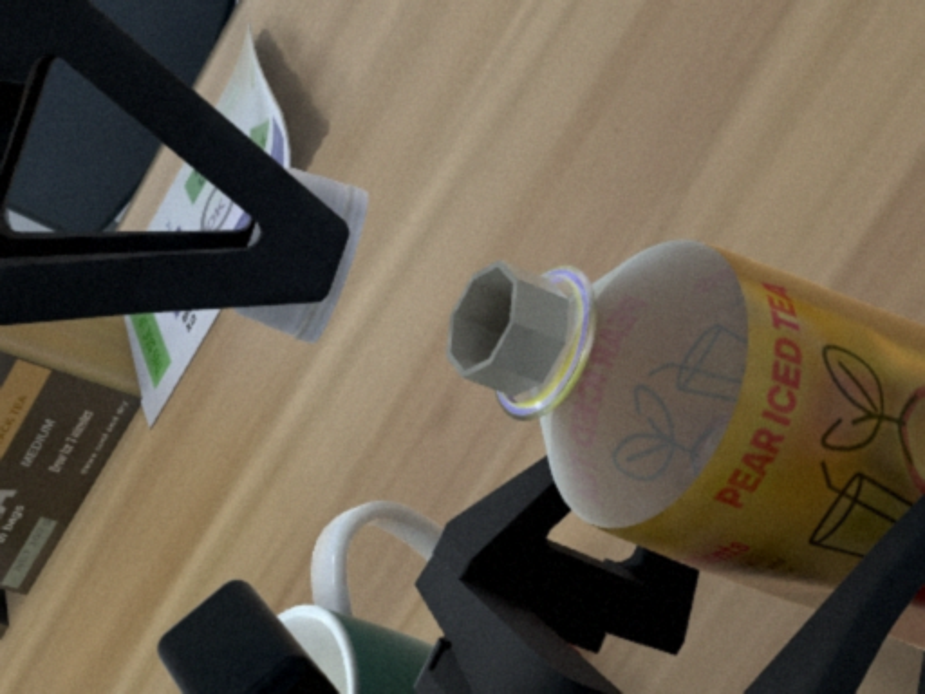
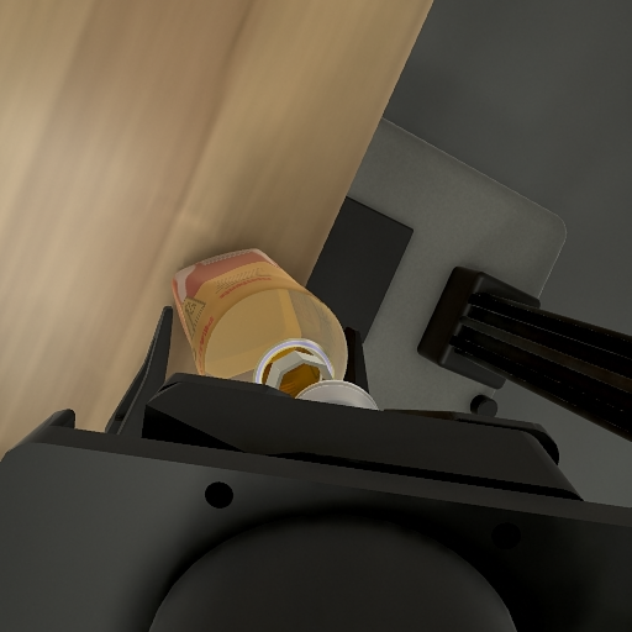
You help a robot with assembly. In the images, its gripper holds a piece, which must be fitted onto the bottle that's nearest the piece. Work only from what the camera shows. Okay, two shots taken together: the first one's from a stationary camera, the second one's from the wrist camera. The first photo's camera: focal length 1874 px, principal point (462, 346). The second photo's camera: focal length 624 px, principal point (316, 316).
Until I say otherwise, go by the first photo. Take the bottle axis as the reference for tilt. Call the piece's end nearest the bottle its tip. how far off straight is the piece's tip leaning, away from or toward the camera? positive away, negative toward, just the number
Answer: -18°
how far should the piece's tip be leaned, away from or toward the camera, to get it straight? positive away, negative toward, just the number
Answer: +18°
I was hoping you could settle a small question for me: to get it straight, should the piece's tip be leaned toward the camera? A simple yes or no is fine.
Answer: No
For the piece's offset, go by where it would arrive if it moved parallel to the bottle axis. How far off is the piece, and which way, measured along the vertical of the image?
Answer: 0.7 mm toward the bottom
